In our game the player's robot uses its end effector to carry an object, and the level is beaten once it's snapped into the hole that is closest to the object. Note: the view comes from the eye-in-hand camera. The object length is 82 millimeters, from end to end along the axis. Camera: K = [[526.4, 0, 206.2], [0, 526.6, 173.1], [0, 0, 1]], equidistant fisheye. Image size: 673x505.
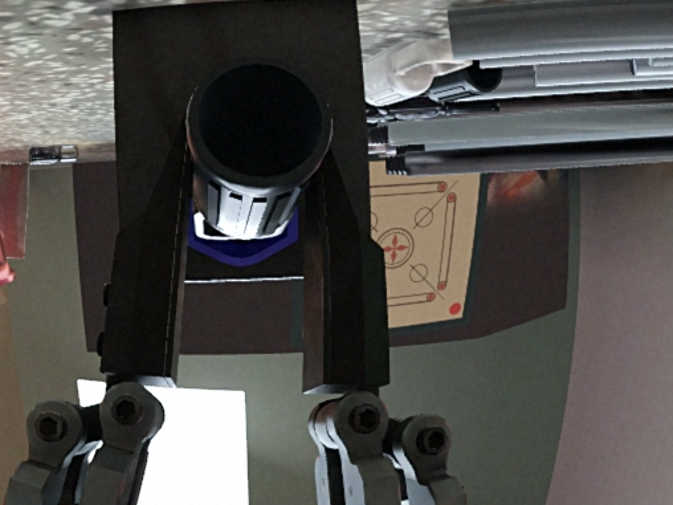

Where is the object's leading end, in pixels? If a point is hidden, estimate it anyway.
[238, 224]
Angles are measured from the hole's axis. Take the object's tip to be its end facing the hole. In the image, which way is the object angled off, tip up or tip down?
Tip down
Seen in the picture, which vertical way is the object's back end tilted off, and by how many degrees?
Up, 19.9°
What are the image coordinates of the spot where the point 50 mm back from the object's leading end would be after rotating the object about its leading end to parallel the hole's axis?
[232, 246]
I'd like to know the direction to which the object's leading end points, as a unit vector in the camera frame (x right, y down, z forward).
[0.01, 0.33, 0.94]
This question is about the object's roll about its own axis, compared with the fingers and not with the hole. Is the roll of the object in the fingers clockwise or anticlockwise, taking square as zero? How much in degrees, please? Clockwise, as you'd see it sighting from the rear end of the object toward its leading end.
Anticlockwise, 4.4°
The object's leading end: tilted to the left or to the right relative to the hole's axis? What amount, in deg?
Left, 4.4°
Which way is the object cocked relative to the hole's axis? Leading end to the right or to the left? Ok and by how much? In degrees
Left, 4.4°
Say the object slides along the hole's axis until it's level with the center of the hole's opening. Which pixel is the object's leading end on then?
[238, 222]
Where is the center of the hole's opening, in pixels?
[240, 222]
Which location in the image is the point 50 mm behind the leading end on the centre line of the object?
[248, 174]
